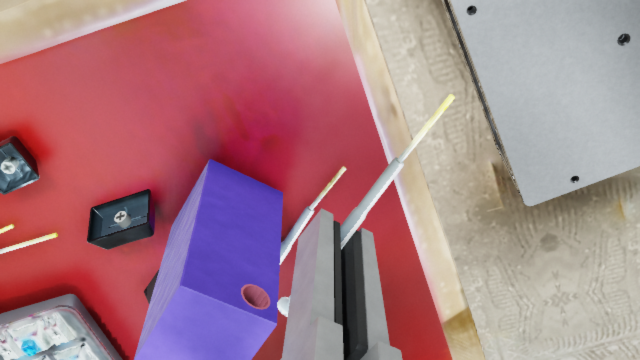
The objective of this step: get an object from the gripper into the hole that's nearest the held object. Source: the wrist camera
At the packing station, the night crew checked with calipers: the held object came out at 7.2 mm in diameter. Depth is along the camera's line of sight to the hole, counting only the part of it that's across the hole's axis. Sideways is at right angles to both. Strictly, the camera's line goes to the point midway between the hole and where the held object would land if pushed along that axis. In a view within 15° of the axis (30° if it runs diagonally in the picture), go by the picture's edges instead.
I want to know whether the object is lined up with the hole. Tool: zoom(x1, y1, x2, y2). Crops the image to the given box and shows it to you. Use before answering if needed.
zoom(200, 240, 320, 360)
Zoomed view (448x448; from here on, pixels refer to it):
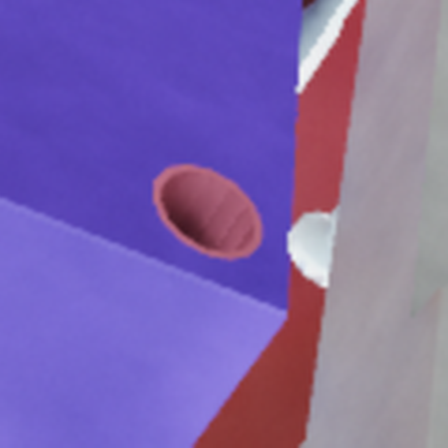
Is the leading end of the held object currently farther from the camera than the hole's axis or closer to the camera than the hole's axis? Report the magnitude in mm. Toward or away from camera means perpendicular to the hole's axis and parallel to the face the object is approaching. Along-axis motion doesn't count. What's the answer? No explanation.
4.0 mm closer
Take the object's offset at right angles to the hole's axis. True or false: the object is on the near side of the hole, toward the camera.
True
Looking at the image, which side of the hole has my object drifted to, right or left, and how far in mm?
Right, 10.3 mm
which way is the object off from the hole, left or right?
right
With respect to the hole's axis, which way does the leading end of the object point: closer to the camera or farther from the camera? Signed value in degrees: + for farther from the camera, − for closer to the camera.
-1.1
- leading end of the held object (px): (321, 260)
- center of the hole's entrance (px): (208, 211)
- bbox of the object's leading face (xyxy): [285, 227, 357, 293]
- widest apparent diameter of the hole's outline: 106 px
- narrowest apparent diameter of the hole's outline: 65 px
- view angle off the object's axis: 53.5°
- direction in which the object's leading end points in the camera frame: [-0.52, 0.73, 0.44]
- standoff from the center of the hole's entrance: 6.0 mm
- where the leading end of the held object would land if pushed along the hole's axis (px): (288, 305)
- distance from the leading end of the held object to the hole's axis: 11.0 mm
